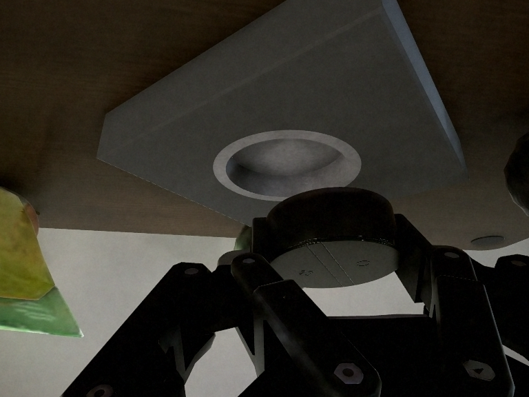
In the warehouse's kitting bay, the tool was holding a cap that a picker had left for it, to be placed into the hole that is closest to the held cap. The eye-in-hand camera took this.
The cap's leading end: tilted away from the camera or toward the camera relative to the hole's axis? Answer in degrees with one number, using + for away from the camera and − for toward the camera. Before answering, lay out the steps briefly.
Leading end at (327, 220)
20 mm back along its center line: (333, 263)
If it were straight, that would be at (331, 264)
The difference has a component of 1.4 px toward the camera
At about 0.59 px/mm, that's 1.4 / 0.59 = 2.4 mm
Its tail end leans asin(2.4 / 20) = 7° that way, so its leading end points away from the camera
Answer: 7
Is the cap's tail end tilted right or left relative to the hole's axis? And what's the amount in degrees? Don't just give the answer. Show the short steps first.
Leading end at (327, 220)
20 mm back along its center line: (333, 263)
If it were straight, that would be at (331, 264)
The difference has a component of 2.0 px right
At about 2.42 px/mm, that's 2.0 / 2.42 = 0.8 mm
Its tail end leans asin(0.8 / 20) = 2° that way, so its leading end points left
Answer: 2 degrees right
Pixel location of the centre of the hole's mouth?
(286, 172)
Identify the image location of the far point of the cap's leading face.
(326, 245)
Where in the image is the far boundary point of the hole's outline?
(289, 196)
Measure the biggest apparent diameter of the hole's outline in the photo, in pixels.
122
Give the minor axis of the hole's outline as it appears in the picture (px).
58
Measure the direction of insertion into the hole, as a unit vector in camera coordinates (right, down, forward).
[0.01, -0.91, 0.41]
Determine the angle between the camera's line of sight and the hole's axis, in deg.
62
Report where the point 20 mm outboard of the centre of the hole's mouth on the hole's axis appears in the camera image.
(287, 210)
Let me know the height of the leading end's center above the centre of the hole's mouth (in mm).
25.8
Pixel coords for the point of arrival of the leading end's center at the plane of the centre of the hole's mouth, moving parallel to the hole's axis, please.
(324, 169)
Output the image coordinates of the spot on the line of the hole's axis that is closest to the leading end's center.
(287, 222)
